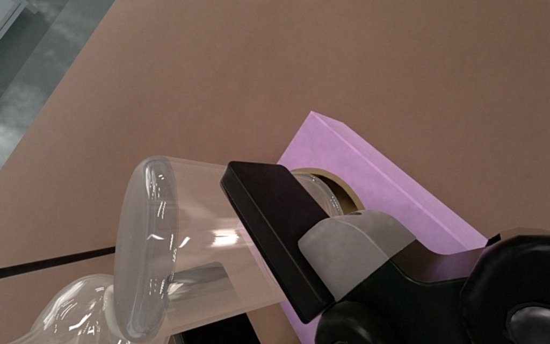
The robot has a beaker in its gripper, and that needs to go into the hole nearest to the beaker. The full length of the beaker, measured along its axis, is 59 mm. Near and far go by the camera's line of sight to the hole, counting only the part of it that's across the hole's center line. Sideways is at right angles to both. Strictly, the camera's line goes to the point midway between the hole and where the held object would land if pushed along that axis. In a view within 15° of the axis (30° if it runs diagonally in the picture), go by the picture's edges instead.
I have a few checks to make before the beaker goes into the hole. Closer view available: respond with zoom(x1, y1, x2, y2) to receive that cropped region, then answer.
zoom(80, 4, 420, 344)
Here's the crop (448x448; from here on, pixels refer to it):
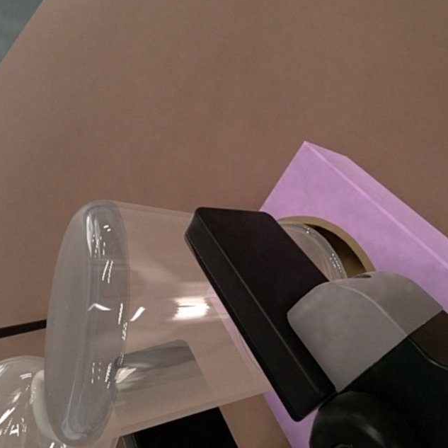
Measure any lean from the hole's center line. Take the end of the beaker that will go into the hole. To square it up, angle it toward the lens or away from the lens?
Away from the lens
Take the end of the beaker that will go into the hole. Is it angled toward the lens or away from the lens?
Toward the lens
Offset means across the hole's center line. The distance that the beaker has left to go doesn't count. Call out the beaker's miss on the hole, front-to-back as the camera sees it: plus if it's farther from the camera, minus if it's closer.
-0.9 mm
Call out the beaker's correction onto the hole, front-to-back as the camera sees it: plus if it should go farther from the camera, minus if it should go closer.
+0.9 mm
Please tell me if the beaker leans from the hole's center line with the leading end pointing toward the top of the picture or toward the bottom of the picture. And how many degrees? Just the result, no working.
down, 7 deg
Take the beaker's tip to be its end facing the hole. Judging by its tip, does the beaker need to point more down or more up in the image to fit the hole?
up
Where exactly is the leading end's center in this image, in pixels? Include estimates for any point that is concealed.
(282, 299)
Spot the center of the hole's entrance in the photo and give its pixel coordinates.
(301, 296)
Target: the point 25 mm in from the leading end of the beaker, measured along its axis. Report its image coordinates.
(214, 302)
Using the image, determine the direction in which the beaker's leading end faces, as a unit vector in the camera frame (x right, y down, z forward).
[0.76, 0.13, 0.64]
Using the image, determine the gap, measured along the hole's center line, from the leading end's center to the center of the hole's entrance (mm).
10.9 mm
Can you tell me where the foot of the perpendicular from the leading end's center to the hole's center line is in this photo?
(281, 301)
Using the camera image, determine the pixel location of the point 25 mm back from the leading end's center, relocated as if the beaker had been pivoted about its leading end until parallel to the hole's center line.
(220, 314)
